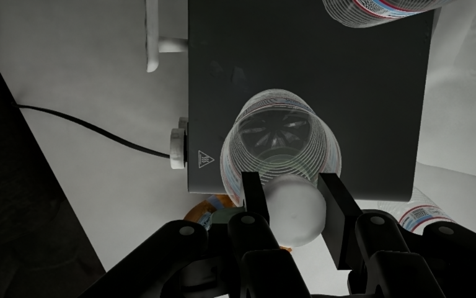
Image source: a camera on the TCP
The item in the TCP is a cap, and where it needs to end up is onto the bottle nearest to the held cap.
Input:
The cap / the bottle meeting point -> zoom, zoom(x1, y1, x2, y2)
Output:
zoom(210, 110, 350, 250)
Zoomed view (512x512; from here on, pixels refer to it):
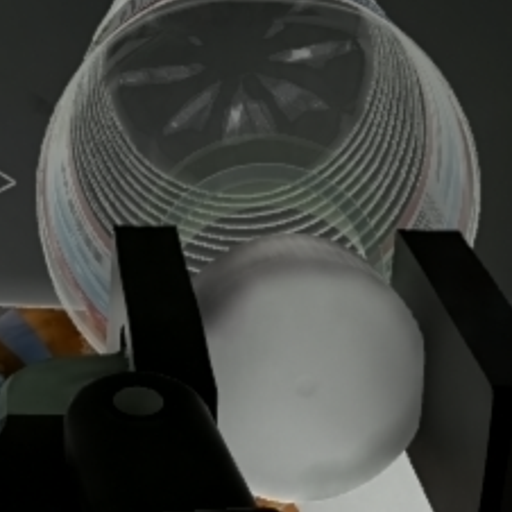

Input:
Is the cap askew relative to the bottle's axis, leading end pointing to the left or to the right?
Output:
left

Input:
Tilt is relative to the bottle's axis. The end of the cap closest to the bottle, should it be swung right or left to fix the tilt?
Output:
It should be swung right.

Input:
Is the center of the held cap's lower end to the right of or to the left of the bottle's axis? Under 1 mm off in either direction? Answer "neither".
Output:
right

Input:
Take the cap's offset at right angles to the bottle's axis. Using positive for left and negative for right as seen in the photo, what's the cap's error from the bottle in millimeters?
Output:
-1 mm

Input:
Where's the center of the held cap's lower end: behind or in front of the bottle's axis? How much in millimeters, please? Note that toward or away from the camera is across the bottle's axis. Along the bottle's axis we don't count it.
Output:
5 mm behind

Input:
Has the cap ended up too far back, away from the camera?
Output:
Yes
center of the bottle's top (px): [265, 280]
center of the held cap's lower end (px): [286, 353]
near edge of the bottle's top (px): [251, 165]
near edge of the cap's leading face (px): [271, 234]
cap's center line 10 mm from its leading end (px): [303, 382]
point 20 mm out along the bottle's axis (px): [271, 338]
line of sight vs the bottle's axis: 18 degrees
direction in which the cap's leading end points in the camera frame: [-0.06, -0.17, 0.98]
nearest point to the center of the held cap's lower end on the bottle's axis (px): [269, 315]
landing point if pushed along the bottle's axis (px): [281, 316]
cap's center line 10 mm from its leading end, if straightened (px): [290, 387]
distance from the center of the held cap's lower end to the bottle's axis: 5 mm
